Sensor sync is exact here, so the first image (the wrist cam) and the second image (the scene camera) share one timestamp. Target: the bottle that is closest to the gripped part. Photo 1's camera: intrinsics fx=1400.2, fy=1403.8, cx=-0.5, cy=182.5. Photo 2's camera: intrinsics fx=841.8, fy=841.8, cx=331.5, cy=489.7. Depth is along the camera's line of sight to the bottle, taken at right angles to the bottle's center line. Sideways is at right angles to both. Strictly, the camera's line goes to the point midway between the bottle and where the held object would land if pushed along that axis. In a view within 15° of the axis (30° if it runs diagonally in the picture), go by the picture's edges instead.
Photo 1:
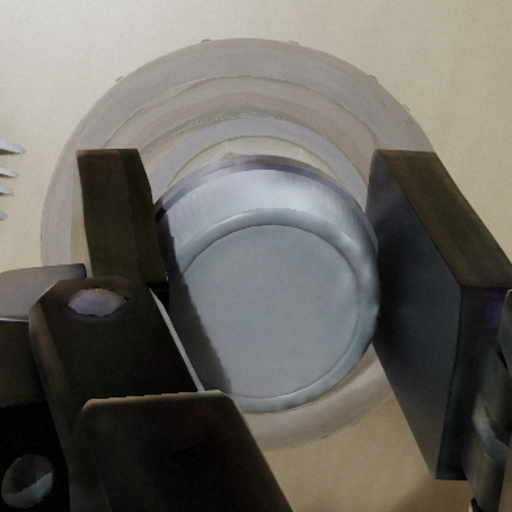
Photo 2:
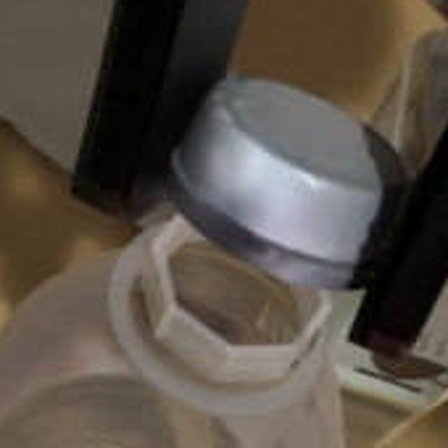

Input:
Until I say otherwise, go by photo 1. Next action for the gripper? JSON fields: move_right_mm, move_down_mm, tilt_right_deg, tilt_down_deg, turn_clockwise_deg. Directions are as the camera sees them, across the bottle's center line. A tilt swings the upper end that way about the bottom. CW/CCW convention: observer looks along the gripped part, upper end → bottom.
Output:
{"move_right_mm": 0.4, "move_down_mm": -4.6, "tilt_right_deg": -7, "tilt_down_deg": -22, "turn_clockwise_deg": 0}
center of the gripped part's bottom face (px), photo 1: (251, 274)
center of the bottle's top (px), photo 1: (254, 236)
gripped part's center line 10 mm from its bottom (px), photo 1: (264, 308)
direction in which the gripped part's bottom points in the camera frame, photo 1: [0.03, -0.33, 0.94]
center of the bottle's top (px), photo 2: (245, 274)
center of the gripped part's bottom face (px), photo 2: (281, 218)
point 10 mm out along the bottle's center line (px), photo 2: (270, 227)
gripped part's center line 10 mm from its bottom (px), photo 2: (311, 143)
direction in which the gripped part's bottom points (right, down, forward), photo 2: [-0.39, 0.68, 0.62]
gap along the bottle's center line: 7.4 mm
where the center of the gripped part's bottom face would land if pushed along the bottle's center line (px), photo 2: (262, 253)
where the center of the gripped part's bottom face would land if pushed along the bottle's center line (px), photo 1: (250, 273)
